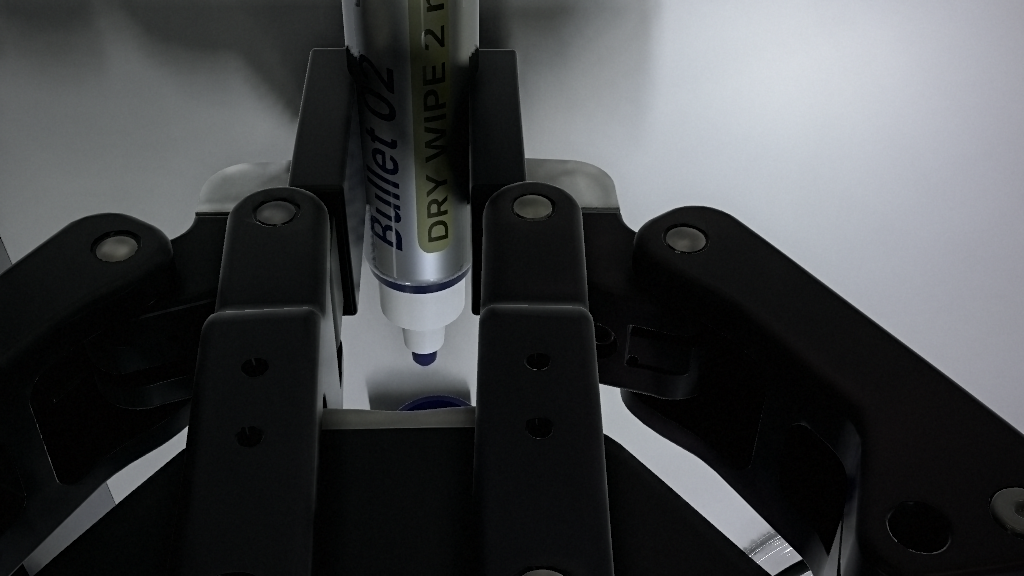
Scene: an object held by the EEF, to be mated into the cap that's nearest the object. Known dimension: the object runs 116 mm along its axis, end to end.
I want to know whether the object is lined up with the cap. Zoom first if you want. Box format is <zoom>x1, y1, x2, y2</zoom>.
<zoom>220, 220, 530, 530</zoom>
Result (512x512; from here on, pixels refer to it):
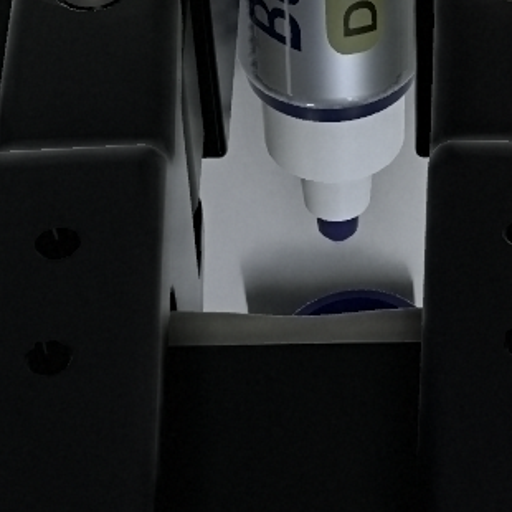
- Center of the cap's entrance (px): [354, 346]
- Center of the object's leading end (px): [338, 245]
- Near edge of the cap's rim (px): [361, 397]
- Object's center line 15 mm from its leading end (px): [334, 142]
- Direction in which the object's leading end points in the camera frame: [-0.02, 0.75, 0.66]
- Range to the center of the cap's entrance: 22.5 cm
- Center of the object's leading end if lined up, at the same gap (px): [339, 242]
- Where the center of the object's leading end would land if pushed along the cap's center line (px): [353, 349]
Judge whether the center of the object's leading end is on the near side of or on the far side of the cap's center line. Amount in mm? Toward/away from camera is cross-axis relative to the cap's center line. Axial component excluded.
0.4 mm to the near side
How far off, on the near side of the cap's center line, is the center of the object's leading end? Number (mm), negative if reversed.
+0.4
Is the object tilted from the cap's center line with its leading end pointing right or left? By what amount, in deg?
4 degrees left
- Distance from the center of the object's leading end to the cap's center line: 0.4 mm
